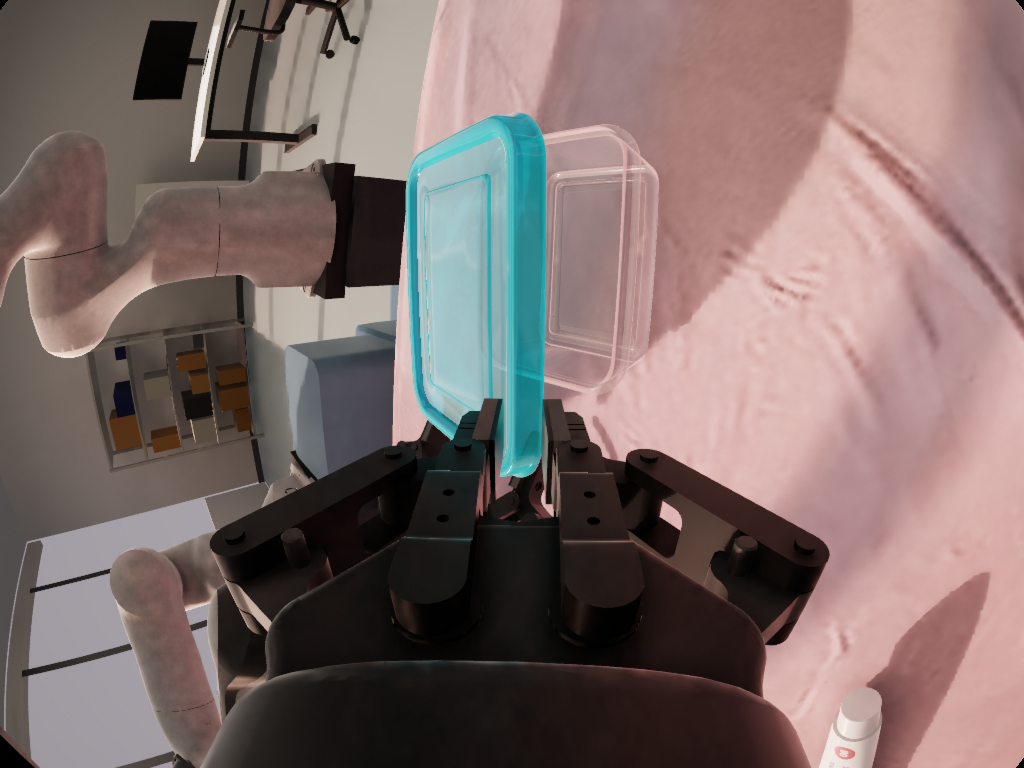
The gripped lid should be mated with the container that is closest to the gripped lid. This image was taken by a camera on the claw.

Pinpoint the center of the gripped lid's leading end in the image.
[469, 294]
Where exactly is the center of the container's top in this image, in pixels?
[540, 255]
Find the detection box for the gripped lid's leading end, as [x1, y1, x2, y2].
[421, 99, 546, 494]
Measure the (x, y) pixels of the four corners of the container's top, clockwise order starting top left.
[482, 147], [627, 120], [611, 400], [475, 362]
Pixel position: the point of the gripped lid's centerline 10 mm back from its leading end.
[448, 296]
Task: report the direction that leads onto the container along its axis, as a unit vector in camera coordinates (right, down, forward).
[0.70, -0.17, 0.70]
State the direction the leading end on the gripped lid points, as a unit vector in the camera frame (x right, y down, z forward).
[0.84, -0.17, 0.52]
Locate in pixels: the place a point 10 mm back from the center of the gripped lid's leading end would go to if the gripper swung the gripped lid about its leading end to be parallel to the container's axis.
[451, 295]
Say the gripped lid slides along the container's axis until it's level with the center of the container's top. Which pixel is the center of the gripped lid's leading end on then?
[544, 292]
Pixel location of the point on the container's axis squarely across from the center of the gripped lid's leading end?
[465, 251]
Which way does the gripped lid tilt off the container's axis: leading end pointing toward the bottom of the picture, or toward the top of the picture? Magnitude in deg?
Up, 3°
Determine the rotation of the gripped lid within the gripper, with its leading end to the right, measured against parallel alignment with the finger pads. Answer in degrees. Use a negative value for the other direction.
55
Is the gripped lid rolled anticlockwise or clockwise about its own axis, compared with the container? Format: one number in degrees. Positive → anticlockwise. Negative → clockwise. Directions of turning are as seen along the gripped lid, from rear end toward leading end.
0
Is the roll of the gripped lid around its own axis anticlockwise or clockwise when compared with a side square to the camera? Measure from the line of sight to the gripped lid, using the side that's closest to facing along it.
Clockwise
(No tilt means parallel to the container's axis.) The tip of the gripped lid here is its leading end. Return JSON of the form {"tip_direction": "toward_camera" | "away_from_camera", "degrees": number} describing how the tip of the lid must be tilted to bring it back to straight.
{"tip_direction": "away_from_camera", "degrees": 13}
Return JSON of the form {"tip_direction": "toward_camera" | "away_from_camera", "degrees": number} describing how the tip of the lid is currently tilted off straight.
{"tip_direction": "toward_camera", "degrees": 13}
